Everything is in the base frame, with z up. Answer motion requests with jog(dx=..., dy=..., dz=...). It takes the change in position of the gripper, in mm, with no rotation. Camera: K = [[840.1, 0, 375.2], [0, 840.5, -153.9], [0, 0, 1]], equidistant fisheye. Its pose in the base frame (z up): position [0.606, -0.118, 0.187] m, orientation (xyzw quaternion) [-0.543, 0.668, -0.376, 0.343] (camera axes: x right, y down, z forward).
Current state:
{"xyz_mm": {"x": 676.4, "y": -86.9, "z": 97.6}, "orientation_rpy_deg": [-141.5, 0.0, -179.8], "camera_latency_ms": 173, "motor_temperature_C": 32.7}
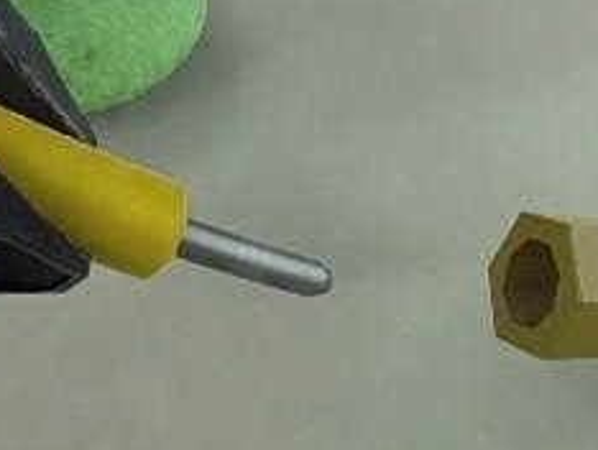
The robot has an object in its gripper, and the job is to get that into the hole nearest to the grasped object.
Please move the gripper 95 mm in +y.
jog(dx=0.0, dy=95.0, dz=0.0)
